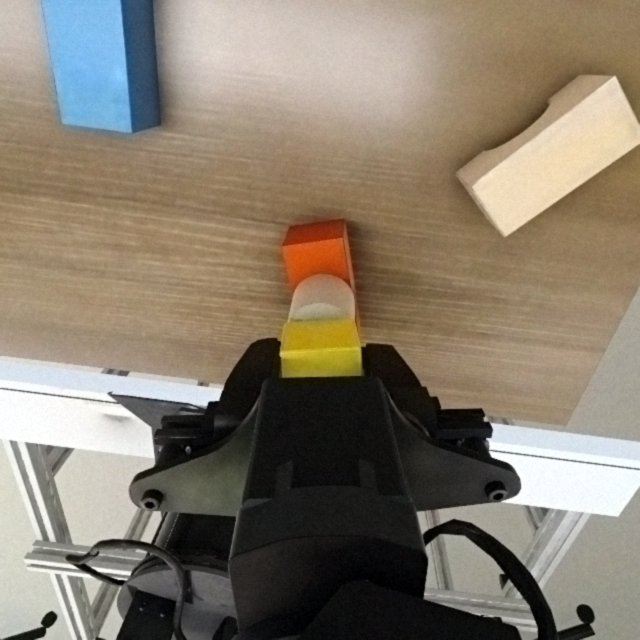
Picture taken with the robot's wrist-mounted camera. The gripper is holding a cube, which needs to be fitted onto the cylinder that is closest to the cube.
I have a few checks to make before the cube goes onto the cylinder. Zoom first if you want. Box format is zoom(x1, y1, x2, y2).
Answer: zoom(240, 260, 400, 420)
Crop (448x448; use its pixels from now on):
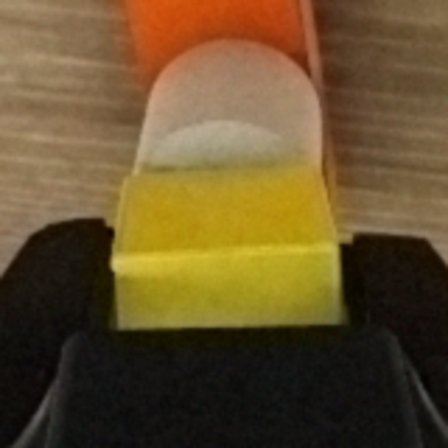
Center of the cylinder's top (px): [224, 208]
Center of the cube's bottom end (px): [226, 257]
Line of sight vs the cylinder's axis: 32 deg
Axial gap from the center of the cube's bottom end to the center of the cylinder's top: 0.0041 m
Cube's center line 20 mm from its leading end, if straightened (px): [218, 338]
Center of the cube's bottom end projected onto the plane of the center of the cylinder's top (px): [228, 242]
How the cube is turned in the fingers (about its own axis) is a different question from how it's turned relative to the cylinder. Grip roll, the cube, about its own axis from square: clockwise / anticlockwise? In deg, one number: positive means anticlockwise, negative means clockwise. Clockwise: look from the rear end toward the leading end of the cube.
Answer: 2
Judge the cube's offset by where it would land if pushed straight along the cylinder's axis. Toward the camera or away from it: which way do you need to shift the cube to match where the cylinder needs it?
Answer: Toward
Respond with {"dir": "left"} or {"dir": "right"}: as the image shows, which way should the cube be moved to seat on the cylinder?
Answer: {"dir": "left"}
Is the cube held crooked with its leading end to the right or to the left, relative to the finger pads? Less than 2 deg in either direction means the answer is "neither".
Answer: neither
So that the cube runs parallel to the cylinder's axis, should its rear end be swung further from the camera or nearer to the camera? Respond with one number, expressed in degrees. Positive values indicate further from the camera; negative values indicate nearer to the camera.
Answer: 10
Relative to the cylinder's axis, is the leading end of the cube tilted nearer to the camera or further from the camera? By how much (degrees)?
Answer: Further, 10 deg
